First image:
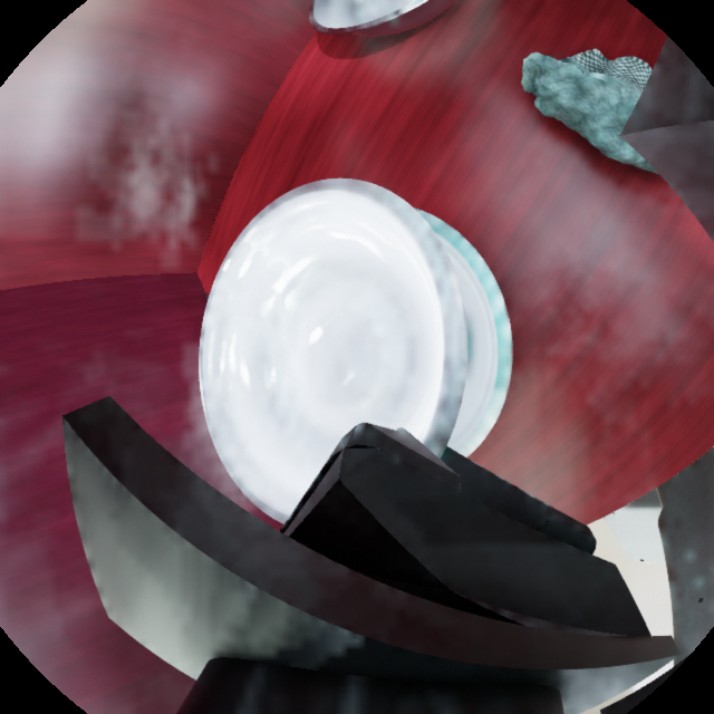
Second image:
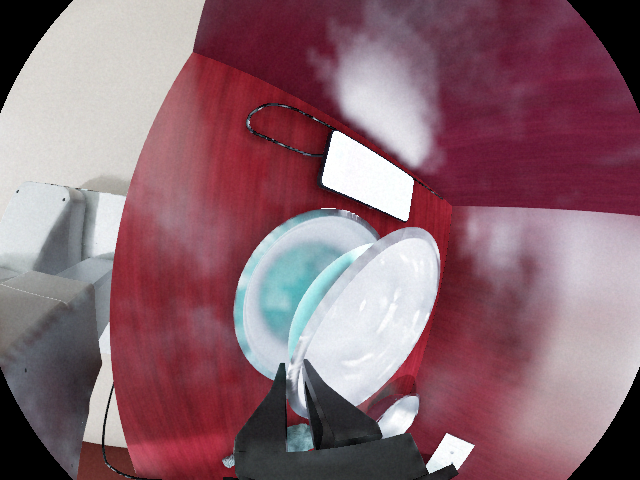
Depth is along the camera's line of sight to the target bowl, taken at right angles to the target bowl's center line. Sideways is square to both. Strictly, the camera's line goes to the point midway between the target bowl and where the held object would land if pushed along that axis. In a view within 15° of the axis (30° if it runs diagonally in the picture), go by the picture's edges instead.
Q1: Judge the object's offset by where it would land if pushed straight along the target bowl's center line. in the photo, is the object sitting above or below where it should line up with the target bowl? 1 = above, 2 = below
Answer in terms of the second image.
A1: 1

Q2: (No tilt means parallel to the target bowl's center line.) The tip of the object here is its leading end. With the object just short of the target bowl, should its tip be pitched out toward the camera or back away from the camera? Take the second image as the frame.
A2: Back away from the camera

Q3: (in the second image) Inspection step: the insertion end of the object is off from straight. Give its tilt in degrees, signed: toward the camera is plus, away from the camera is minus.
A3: 11°

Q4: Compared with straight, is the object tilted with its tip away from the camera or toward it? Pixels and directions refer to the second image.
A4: It's tilted with its tip toward the camera.

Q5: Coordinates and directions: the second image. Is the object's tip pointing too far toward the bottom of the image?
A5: No

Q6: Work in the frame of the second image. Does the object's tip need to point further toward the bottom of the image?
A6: Yes

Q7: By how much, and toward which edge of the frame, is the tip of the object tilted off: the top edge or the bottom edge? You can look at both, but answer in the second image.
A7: 6° toward the top edge
